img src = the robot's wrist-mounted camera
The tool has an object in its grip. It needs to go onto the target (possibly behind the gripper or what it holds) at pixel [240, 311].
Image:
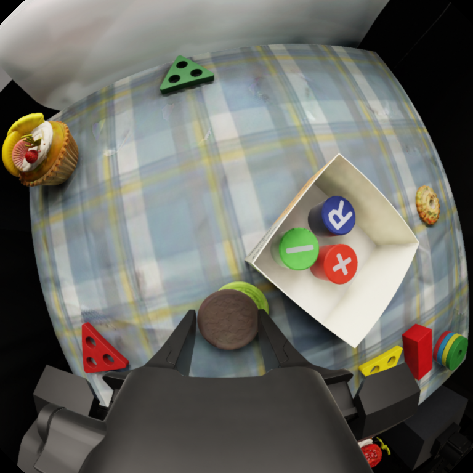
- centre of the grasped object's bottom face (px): [228, 318]
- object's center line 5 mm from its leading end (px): [228, 320]
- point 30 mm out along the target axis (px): [242, 324]
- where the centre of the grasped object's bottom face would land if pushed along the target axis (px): [228, 316]
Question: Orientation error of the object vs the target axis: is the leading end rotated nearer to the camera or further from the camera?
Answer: further
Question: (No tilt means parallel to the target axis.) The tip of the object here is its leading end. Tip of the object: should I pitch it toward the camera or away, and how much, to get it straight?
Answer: Toward, 8°
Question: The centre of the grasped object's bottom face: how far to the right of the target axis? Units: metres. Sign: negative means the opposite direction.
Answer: -0.0089
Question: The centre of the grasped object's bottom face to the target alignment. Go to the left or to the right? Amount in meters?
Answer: right, 0.0089 m
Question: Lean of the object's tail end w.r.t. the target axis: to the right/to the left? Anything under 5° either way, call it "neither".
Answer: neither
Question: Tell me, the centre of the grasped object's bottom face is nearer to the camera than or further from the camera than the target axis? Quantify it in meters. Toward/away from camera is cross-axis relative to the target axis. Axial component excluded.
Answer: further, 0.0034 m
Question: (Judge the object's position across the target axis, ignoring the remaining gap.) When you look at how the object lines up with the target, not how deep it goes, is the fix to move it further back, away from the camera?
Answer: No
